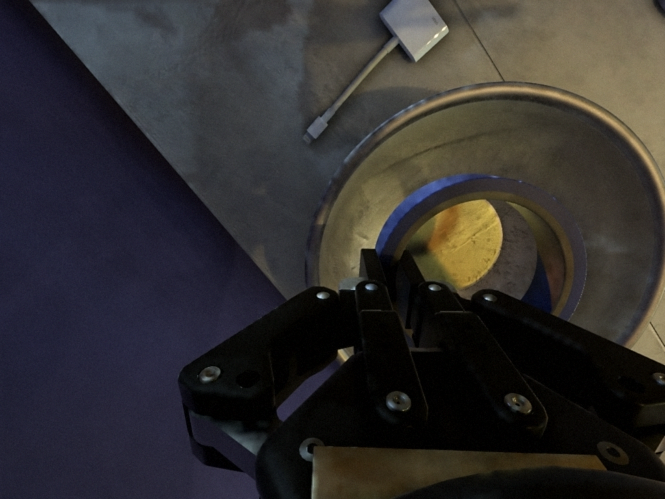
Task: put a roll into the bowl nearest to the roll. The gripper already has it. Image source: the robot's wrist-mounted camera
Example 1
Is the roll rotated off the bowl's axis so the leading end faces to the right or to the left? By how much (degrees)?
0°
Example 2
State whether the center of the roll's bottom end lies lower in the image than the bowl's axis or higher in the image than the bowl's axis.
higher
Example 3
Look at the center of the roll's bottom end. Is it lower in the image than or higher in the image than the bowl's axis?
higher
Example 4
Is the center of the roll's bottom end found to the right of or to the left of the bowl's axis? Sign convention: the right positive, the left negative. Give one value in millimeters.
-14.4
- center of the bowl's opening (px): (482, 276)
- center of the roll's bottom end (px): (462, 265)
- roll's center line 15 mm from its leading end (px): (472, 275)
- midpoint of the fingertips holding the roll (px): (383, 267)
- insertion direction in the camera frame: [0.06, -0.28, 0.96]
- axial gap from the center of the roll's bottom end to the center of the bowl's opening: 8.7 mm
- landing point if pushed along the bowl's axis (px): (457, 260)
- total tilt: 0°
